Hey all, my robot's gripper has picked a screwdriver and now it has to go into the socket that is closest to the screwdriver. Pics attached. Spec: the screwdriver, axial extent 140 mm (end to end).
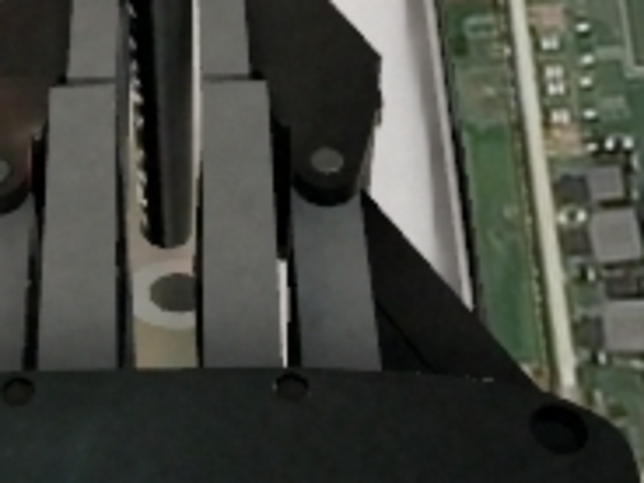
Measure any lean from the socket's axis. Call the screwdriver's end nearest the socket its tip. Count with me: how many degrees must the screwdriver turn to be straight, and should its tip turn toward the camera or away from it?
12 degrees, toward the camera.
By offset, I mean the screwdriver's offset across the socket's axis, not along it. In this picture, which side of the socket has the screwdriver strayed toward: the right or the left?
It has strayed toward the left.
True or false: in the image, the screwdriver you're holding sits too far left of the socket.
True
